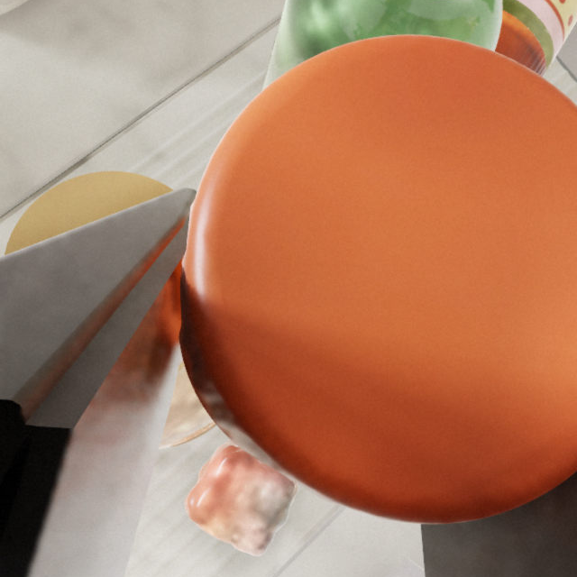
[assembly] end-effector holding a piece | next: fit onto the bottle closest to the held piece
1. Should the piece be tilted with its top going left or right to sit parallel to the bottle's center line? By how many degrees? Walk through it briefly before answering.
Bottom at [340, 314]
20 mm back along its center line: [433, 265]
If it were straight, that would be at [429, 275]
The difference has a component of 4.3 px right
At about 19.77 px/mm, that's 4.3 / 19.77 = 0.2 mm
Its top leans asin(0.2 / 20) = 1° that way, so its bottom points left
So: left, 1 degree
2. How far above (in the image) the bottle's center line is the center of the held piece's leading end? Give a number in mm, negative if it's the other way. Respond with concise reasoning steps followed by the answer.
Bottom at [340, 314], bottle at [112, 268]
Gap along the axis ≈ 22.2 mm
Pushed straight on, it lands at [294, 334]
Its miss has a component of 61.5 px down in the image
Scale that way ≈ 9.75 px/mm
Offset = 61.5 / 9.75 = 6.3 mm
So: -6.3
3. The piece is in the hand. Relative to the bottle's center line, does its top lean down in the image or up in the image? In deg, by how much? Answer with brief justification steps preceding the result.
Bottom at [340, 314]
20 mm back along its center line: [433, 265]
If it were straight, that would be at [429, 275]
The difference has a component of 10.2 px up in the image
At about 20.56 px/mm, that's 10.2 / 20.56 = 0.5 mm
Its top leans asin(0.5 / 20) = 1° that way, so its bottom points down in the image
So: up, 1 degree
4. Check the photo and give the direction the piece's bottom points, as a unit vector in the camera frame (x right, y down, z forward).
[-0.23, 0.20, 0.95]
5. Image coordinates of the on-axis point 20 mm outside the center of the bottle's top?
[87, 226]
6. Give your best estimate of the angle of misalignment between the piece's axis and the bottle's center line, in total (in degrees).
2 degrees
